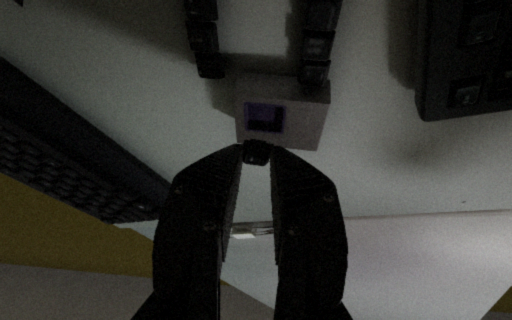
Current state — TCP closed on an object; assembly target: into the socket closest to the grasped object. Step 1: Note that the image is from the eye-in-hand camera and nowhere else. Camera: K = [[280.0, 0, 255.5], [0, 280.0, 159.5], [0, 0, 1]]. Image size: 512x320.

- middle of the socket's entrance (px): (264, 118)
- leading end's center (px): (256, 145)
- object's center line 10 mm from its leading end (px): (256, 157)
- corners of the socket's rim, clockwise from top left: (246, 103), (283, 107), (281, 132), (247, 129)
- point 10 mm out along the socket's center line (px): (262, 130)
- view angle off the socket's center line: 46.1°
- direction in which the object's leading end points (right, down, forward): [0.03, -0.77, 0.64]
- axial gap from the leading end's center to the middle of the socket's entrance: 22.3 mm
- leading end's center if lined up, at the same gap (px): (260, 145)
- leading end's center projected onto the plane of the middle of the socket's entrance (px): (261, 119)

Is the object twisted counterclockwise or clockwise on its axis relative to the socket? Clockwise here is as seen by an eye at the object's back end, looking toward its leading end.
clockwise

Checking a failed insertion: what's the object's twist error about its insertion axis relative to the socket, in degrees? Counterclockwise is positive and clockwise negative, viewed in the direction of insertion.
-10.3°

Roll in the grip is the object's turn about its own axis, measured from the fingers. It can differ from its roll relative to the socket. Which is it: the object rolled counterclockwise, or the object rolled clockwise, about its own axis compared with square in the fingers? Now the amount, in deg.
8.9° clockwise

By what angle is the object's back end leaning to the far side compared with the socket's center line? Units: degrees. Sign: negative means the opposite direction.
-4.8

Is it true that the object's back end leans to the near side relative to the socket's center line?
yes
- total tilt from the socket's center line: 7.4°
